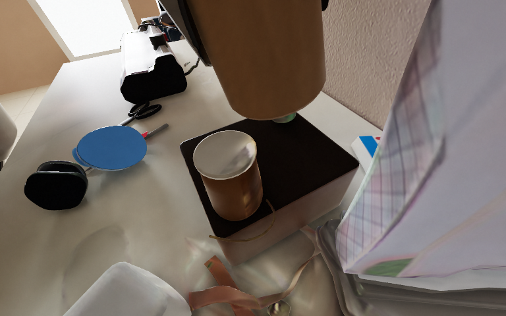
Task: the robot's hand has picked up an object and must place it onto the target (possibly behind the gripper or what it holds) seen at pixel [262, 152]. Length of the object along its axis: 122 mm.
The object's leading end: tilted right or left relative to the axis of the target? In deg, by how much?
13 degrees right
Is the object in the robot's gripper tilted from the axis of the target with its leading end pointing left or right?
right
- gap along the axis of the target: 78.6 mm
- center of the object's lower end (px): (275, 88)
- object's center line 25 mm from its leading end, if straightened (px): (275, 51)
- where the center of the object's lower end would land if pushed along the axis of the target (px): (273, 161)
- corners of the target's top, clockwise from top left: (177, 142), (286, 103), (363, 163), (217, 242)
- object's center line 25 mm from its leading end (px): (266, 55)
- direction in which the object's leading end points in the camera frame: [0.30, 0.59, 0.75]
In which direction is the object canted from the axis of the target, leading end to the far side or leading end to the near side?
far side
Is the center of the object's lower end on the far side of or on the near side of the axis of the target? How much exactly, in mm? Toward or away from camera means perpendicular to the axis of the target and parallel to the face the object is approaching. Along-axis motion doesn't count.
13.0 mm to the near side
